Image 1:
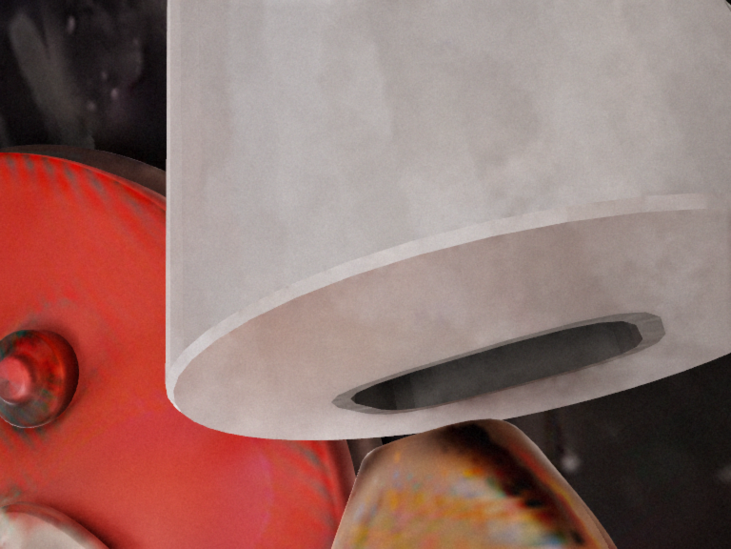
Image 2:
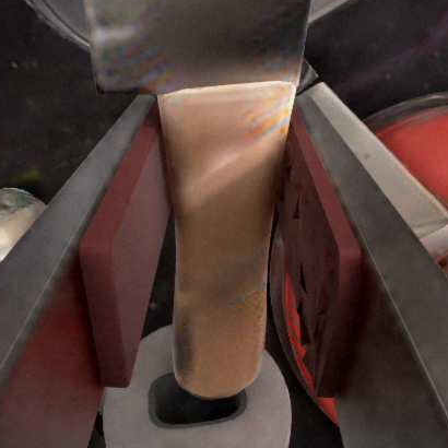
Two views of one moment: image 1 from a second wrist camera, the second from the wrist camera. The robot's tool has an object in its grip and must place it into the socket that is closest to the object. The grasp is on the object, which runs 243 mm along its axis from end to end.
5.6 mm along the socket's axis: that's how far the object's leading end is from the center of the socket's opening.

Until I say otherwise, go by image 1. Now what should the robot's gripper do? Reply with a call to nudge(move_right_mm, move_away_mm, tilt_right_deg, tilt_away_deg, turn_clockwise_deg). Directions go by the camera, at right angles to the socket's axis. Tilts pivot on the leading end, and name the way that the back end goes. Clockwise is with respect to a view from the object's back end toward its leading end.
nudge(5.9, -3.4, 2, 14, 0)
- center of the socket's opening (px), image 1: (490, 373)
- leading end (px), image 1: (447, 445)
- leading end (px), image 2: (216, 377)
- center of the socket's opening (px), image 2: (197, 395)
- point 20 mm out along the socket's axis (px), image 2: (196, 353)
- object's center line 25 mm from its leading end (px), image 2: (217, 342)
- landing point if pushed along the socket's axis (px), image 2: (216, 388)
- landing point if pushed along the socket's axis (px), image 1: (436, 391)
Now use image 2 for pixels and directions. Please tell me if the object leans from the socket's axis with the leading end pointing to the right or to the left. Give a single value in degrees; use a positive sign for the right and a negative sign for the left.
+0.3
